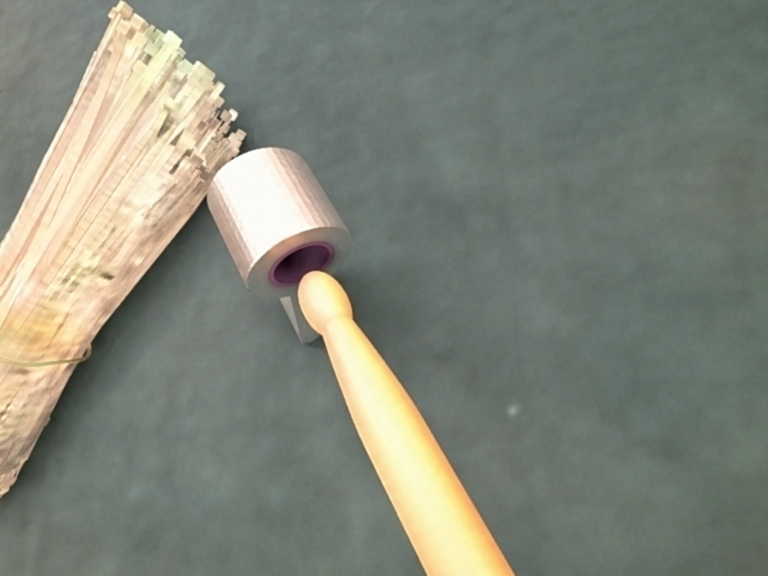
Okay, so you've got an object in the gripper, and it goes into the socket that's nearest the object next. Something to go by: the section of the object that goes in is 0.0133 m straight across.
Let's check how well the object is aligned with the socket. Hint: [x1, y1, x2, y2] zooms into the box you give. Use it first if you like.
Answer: [210, 220, 380, 390]
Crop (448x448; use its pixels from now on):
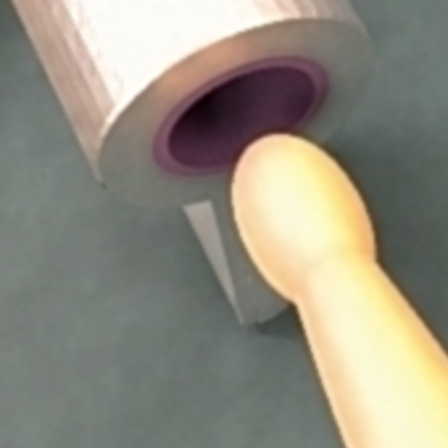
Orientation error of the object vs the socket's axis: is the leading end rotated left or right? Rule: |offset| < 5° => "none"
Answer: none
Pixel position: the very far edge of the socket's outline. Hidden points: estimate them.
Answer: (261,150)
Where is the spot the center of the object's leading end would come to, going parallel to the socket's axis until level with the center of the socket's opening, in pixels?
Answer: (247,118)
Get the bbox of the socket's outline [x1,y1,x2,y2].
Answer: [167, 66, 315, 167]
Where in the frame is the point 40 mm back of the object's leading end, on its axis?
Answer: (423,444)
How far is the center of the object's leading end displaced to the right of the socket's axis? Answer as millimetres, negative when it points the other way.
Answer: 0
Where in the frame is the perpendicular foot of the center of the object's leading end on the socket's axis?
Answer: (259,148)
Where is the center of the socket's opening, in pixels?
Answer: (243,118)
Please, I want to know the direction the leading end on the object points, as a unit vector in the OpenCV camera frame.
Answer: [-0.47, -0.73, 0.50]
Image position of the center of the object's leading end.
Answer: (263,147)
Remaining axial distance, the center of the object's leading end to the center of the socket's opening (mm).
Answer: 4 mm
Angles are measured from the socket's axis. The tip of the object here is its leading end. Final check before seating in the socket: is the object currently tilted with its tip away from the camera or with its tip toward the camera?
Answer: It is tilted with its tip 9° away from the camera.
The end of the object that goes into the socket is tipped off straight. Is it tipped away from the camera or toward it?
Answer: away
